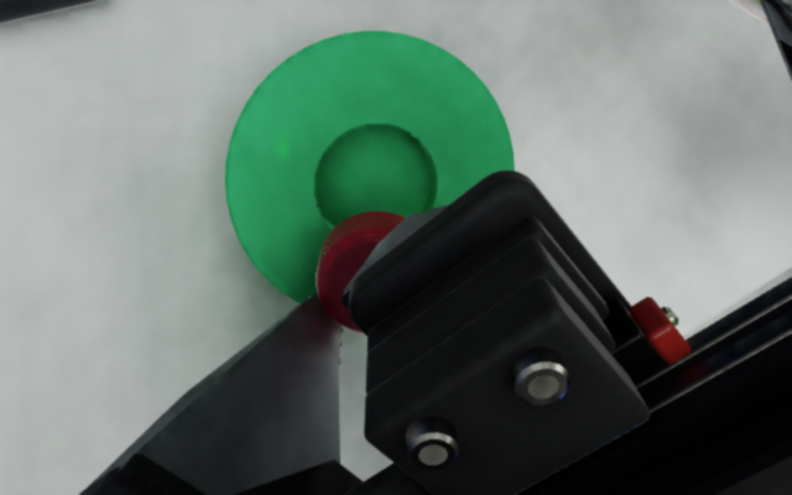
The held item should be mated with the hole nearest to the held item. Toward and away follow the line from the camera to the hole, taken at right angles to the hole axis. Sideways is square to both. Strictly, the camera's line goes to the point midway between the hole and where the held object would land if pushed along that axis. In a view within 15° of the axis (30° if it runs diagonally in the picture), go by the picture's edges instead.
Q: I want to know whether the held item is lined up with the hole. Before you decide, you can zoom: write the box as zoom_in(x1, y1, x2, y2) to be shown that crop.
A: zoom_in(170, 30, 540, 400)
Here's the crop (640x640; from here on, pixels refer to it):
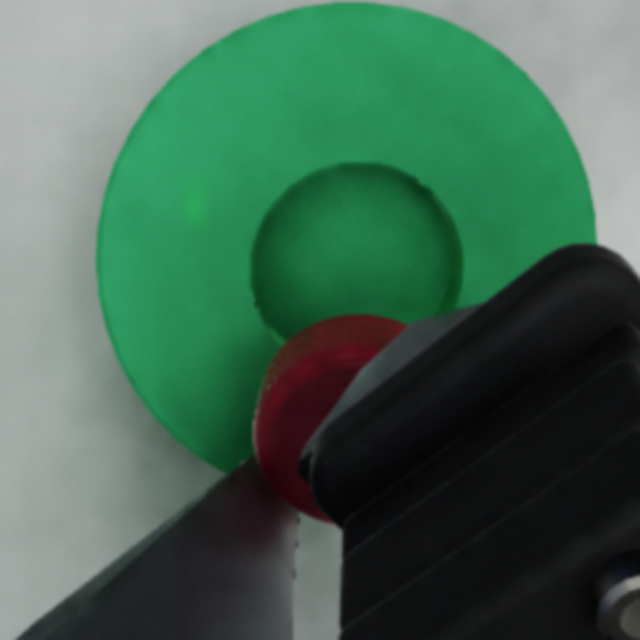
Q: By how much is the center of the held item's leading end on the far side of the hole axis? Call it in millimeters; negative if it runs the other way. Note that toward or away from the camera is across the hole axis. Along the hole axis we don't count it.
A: 17
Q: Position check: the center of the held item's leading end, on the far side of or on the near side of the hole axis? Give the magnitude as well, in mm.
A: 17 mm to the far side
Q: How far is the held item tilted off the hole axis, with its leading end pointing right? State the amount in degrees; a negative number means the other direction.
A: 14
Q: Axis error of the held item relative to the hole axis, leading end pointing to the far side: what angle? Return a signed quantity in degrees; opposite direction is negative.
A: -4
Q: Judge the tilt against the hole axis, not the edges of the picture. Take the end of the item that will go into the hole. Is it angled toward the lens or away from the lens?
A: Toward the lens
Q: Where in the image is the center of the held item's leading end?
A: (360, 405)
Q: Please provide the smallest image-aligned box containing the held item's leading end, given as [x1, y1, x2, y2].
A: [260, 314, 460, 489]
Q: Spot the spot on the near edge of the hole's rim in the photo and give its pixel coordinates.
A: (304, 176)
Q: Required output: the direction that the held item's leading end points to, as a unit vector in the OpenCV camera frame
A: [0.00, -0.46, 0.89]
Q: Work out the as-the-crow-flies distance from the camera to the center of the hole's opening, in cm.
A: 15.3 cm
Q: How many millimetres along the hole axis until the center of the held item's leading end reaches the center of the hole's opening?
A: Hard to tell when looking along the axis: roughly 0 to 13 mm. A side view would settle it.
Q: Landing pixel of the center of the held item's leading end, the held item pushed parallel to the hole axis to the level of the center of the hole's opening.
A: (353, 390)
